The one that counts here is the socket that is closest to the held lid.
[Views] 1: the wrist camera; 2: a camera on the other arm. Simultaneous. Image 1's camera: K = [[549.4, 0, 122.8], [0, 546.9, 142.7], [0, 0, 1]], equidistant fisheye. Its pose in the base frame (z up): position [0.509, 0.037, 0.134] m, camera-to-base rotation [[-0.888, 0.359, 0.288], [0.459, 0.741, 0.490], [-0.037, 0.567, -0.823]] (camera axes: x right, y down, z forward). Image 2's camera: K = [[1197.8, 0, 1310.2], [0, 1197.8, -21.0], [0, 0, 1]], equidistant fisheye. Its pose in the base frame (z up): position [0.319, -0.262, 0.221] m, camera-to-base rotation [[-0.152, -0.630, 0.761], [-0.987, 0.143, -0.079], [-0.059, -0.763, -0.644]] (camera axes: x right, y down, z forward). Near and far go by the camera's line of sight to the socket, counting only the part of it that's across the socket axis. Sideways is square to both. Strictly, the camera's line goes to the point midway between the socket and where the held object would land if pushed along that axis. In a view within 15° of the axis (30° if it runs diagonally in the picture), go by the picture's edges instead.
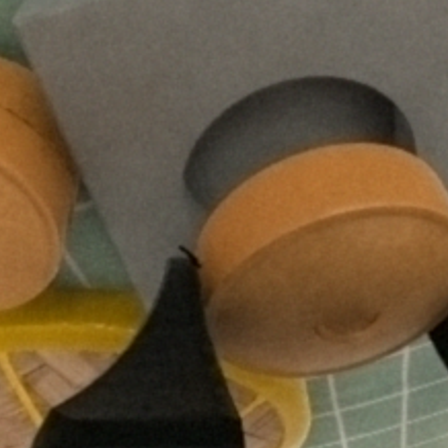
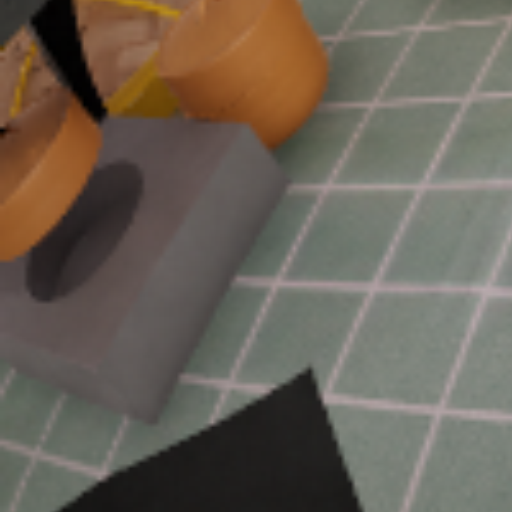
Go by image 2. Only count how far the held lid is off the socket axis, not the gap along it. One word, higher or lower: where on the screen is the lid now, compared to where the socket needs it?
lower
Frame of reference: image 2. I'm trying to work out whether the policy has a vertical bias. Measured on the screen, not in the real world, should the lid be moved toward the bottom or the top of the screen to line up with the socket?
Top
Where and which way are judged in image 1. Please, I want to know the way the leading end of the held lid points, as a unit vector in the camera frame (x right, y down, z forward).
[0.02, -0.61, 0.80]
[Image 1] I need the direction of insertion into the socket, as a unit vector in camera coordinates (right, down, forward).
[0.04, -0.57, 0.82]
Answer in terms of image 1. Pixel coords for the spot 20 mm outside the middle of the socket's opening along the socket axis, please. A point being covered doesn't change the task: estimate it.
[321, 240]
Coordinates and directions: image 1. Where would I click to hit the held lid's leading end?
[325, 247]
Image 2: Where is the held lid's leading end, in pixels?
[44, 190]
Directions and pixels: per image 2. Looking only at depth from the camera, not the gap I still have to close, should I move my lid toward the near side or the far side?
Toward the near side.
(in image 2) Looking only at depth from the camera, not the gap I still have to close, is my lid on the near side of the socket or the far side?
It's on the far side.
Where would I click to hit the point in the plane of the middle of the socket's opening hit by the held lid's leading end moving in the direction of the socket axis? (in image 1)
[308, 195]
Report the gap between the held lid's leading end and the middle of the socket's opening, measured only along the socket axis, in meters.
0.0191 m
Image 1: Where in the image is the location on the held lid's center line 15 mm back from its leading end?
[341, 298]
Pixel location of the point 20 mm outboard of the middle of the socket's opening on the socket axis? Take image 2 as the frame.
[48, 187]
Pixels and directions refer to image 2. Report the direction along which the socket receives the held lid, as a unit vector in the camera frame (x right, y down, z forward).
[0.06, 0.76, 0.64]
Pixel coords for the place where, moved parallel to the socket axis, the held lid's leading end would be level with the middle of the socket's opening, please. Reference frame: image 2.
[76, 229]
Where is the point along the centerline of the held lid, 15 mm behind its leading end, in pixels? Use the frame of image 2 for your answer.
[17, 158]
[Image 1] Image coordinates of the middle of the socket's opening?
[303, 185]
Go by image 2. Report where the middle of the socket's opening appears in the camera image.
[82, 228]
